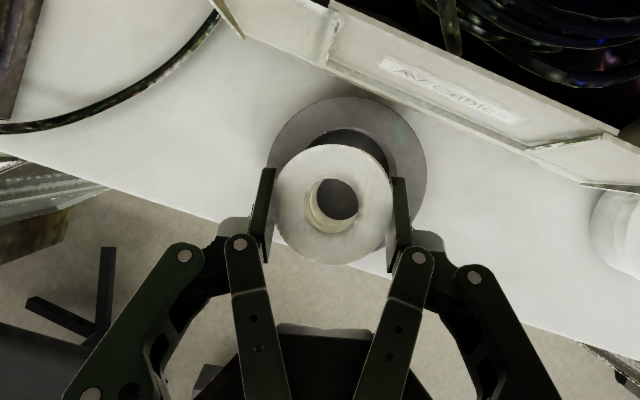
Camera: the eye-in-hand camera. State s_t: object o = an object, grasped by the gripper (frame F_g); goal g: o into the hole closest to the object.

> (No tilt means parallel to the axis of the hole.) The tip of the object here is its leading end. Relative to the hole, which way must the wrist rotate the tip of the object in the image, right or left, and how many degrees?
Left, 12.2 degrees
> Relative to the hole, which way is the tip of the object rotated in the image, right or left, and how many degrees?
Right, 12.2 degrees
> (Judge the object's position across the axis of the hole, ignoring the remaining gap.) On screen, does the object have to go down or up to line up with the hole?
Up
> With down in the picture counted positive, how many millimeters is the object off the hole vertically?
9 mm
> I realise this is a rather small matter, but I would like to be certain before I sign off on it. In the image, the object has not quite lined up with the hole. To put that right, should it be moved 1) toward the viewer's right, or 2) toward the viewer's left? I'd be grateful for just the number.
1
